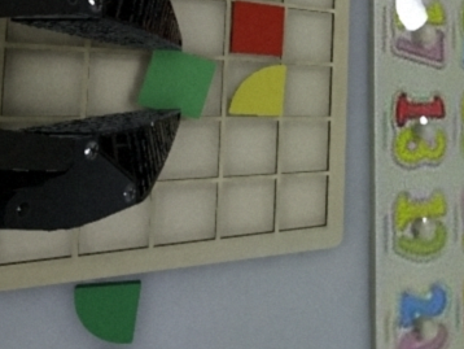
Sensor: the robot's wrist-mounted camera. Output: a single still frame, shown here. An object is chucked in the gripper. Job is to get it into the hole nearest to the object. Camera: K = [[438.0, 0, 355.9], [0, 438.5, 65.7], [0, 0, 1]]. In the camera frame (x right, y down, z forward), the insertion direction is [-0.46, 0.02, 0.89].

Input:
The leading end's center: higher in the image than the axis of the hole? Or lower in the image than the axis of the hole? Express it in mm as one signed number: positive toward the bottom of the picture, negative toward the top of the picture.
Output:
-2.5
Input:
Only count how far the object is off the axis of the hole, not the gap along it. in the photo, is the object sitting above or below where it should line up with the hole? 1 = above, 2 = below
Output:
1
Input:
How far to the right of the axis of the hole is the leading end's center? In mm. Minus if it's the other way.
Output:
-8.8
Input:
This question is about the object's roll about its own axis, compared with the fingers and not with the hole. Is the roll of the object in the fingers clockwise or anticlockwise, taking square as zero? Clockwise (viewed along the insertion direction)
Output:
Clockwise
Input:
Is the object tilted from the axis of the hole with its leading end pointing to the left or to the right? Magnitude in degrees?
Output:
Can't tell exactly from this view: somewhere between 10° left and 19° right. I'd look again from closer, or from another side.
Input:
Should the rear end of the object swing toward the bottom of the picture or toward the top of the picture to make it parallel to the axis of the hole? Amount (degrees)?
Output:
Hard to tell from this view: probably between 4° up and 27° down. I'd look again from closer, or from another side.
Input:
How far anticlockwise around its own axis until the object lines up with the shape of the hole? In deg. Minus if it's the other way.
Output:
15
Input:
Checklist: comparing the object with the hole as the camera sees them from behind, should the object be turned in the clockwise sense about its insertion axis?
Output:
No
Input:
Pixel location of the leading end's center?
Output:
(176, 82)
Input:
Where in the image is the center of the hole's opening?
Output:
(193, 87)
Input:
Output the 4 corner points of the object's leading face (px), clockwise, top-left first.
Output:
(155, 44), (214, 63), (196, 118), (135, 103)
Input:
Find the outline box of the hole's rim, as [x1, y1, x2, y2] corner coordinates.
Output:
[159, 56, 224, 116]
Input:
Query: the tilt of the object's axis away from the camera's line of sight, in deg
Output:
11°
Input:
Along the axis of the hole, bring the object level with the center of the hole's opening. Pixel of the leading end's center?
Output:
(173, 82)
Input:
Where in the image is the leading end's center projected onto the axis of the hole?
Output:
(197, 87)
